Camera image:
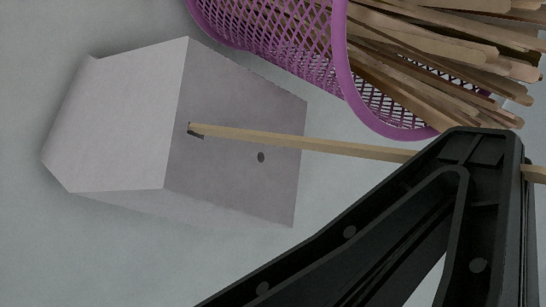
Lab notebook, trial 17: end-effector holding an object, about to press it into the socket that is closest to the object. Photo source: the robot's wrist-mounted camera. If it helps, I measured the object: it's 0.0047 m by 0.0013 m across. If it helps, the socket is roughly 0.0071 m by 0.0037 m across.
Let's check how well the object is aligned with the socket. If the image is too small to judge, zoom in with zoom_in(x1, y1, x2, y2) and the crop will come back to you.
zoom_in(100, 30, 270, 200)
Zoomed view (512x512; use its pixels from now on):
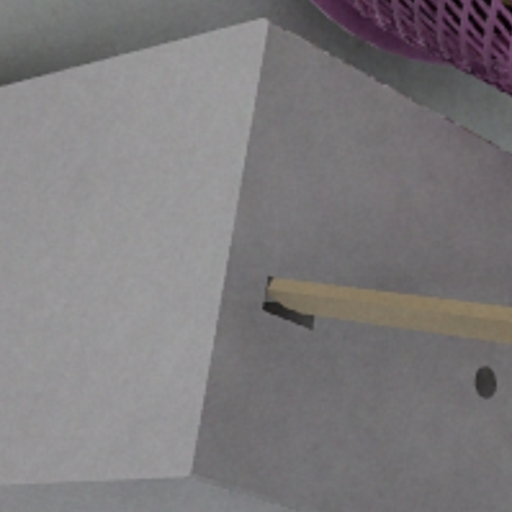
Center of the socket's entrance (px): (290, 302)
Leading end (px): (278, 294)
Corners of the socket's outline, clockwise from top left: (268, 275), (318, 295), (312, 330), (262, 310)
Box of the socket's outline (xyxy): [262, 275, 318, 330]
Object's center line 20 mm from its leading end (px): (403, 311)
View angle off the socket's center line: 44°
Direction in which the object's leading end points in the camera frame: [-0.66, -0.11, 0.74]
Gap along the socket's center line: 5.7 mm
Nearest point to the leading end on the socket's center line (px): (329, 298)
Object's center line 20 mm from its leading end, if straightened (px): (428, 275)
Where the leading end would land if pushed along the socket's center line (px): (239, 299)

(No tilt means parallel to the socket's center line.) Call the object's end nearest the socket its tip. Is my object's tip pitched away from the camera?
Yes.

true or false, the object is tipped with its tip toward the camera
false

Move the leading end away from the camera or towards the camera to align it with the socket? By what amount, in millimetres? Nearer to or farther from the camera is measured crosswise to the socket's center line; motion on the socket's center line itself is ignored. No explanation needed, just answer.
6.9 mm away

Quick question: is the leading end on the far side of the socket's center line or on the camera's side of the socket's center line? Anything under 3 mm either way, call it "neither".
Camera's side

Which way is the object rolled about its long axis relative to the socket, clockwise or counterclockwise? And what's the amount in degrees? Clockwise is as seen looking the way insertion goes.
13° clockwise

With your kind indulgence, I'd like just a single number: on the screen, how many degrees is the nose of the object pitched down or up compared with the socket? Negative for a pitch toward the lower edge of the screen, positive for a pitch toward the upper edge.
+9°

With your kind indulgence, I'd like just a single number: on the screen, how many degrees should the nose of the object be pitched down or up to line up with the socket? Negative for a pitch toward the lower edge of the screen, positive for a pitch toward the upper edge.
-9°

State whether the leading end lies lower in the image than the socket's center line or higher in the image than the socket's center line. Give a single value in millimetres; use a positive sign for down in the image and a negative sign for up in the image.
-1.0

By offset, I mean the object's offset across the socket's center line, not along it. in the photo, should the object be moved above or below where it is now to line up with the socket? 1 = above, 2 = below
2
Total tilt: 13°
